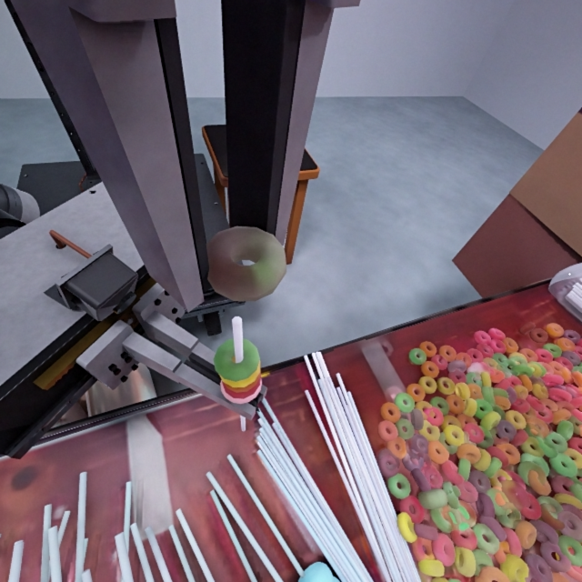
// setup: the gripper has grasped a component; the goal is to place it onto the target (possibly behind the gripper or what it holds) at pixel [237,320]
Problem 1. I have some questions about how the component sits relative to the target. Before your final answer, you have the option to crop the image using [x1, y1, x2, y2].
[150, 200, 340, 390]
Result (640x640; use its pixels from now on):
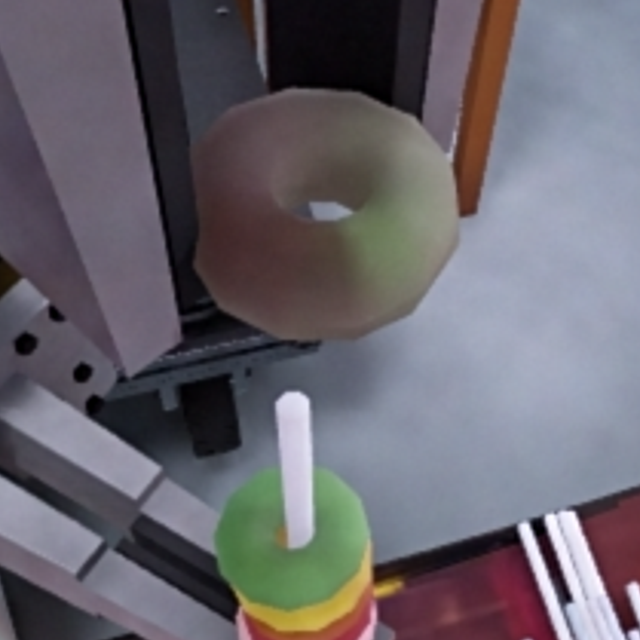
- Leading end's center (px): [320, 248]
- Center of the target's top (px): [293, 404]
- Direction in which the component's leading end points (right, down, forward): [-0.14, 0.59, 0.80]
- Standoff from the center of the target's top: 29.1 mm
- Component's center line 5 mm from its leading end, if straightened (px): [320, 198]
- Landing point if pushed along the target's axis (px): [318, 449]
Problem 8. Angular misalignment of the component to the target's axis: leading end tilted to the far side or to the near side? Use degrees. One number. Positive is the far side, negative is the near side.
0
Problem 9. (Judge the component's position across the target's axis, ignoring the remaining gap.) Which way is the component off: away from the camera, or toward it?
toward
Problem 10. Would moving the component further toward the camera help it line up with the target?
No
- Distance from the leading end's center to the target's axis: 5.3 mm
